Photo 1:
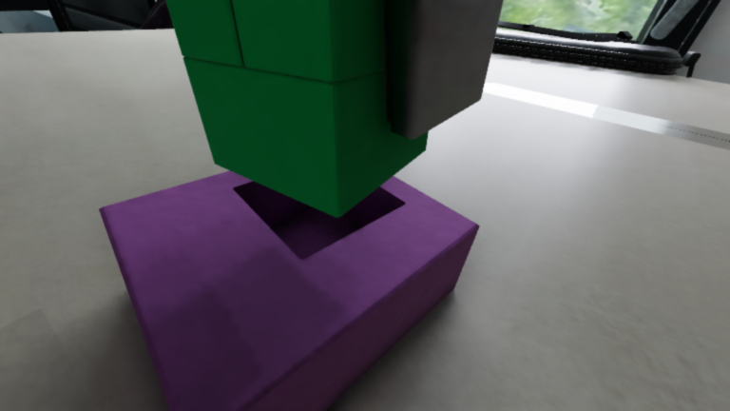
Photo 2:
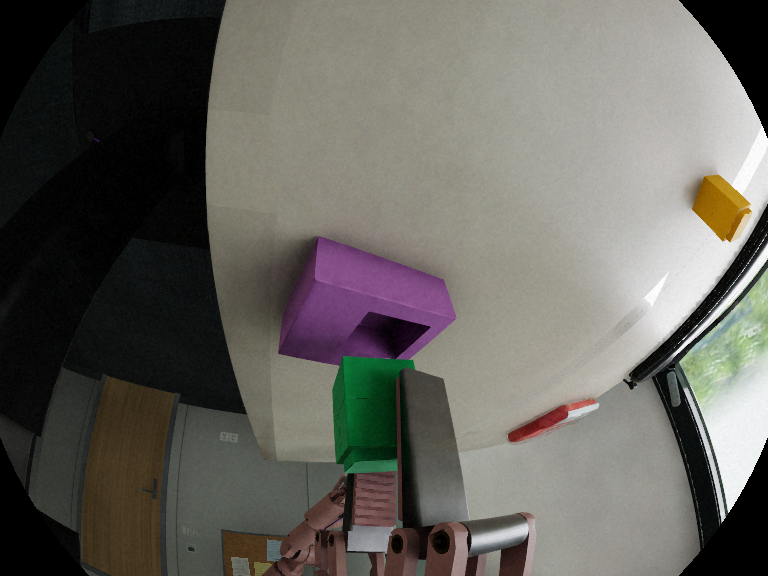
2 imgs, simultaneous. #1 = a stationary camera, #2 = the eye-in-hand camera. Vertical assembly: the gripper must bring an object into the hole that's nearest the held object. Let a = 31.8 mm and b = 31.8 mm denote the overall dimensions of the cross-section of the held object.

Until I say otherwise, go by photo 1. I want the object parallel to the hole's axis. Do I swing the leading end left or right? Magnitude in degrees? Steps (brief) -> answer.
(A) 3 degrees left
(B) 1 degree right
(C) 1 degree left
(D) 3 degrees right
Leading end at (326, 156)
20 mm back along its center line: (319, 50)
If it were straight, that would be at (326, 51)
The difference has a component of 7.1 px left
At about 5.87 px/mm, that's 7.1 / 5.87 = 1.2 mm
Its tail end leans asin(1.2 / 20) = 3° that way, so its leading end points right
So: A
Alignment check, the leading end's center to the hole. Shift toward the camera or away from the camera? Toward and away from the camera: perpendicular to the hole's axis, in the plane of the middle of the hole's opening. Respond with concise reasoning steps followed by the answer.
Photo 1: leading end at (326, 156), hole at (319, 195)
Photo 2: leading end at (370, 376), hole at (383, 338)
Let g be the gap along the axis, d the offset away from photo 1's camera, and s the offset to the right in photo 1
s ≈ 1.6 mm
In photo 1 it looks 8.3 mm out along the axis: 0.82 g + 0.57 d - 0.01 s = 8.3
In photo 2 it looks -8.5 mm across the axis (right is positive): 0.94 d + 0.35 s = -8.5
Solving: g = 16.8 mm, d = -9.6 mm
So: Away
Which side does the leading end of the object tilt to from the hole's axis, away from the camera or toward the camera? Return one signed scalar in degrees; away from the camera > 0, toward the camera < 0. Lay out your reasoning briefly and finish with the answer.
Leading end at (326, 156)
20 mm back along its center line: (319, 50)
If it were straight, that would be at (326, 51)
The difference has a component of 0.9 px away from the camera
At about 1.01 px/mm, that's 0.9 / 1.01 = 0.9 mm
Its tail end leans asin(0.9 / 20) = 3° that way, so its leading end points toward the camera
So: -3
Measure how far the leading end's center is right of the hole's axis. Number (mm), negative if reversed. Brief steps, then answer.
Leading end at (326, 156), hole at (319, 195)
Gap along the axis ≈ 16.8 mm
Pushed straight in, it lands at (326, 218)
Its miss has a component of 6.2 px right
Scale that way ≈ 3.91 px/mm
Offset = 6.2 / 3.91 = 1.6 mm
So: 1.6
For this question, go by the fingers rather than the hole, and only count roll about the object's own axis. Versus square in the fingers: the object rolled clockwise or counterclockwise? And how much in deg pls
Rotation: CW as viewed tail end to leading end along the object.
Counterclockwise, 14 degrees
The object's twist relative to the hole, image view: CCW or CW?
CCW
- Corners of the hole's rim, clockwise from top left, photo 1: (231, 188), (331, 156), (406, 203), (301, 260)
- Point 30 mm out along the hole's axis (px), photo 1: (318, 78)
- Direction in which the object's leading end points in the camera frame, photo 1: [-0.02, 0.83, 0.56]
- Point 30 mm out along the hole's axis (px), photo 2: (391, 396)
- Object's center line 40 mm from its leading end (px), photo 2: (380, 459)
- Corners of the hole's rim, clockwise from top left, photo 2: (368, 311), (431, 326), (395, 359), (338, 349)
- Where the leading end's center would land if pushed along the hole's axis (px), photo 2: (367, 345)
